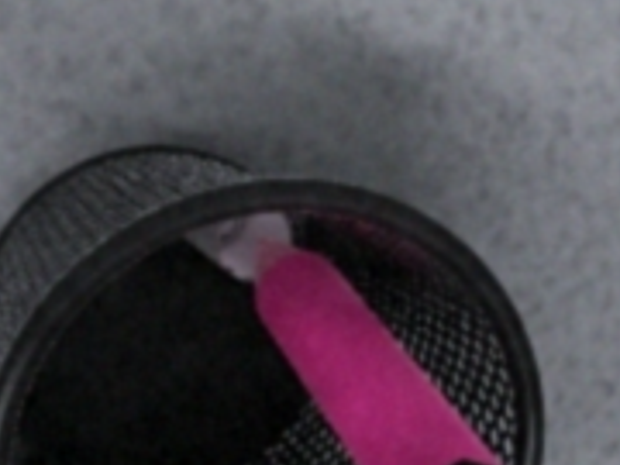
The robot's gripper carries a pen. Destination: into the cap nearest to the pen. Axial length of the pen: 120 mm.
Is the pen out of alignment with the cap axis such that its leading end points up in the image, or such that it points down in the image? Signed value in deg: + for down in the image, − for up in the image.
-12
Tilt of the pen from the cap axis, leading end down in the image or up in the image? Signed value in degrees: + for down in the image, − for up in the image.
-12
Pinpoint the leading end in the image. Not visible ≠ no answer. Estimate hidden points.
[261, 243]
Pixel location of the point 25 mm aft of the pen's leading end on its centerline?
[301, 297]
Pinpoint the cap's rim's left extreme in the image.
[220, 243]
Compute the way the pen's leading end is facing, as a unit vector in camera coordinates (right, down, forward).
[-0.27, -0.39, 0.88]
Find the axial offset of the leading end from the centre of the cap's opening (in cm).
0.40
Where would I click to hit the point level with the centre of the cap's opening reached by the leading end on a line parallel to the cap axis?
[255, 240]
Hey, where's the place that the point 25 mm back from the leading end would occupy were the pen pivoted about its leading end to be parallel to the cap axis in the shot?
[302, 269]
